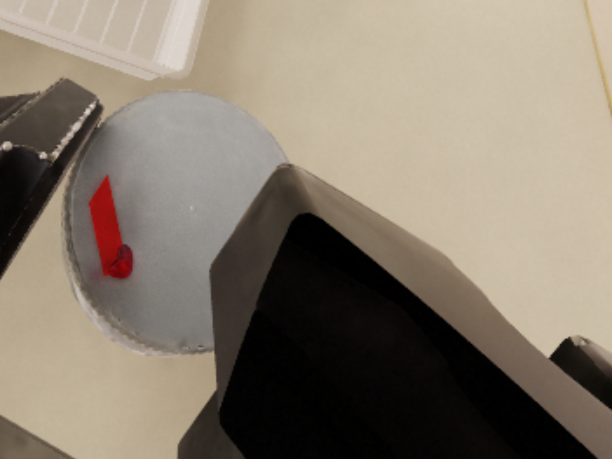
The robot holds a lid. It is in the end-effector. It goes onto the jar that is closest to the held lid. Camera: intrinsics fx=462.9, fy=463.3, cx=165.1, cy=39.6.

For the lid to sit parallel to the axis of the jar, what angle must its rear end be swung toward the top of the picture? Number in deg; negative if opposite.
-8

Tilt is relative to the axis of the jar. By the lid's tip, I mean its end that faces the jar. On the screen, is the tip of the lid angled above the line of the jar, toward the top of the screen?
No

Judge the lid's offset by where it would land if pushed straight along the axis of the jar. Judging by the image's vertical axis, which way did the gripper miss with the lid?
Up

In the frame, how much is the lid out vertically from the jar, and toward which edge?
7.9 mm, toward the top edge
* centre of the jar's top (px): (175, 246)
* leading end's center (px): (180, 210)
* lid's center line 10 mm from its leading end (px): (194, 207)
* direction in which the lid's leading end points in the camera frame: [-0.24, 0.38, 0.89]
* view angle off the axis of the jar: 14°
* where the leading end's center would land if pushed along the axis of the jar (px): (176, 208)
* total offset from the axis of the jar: 7.9 mm
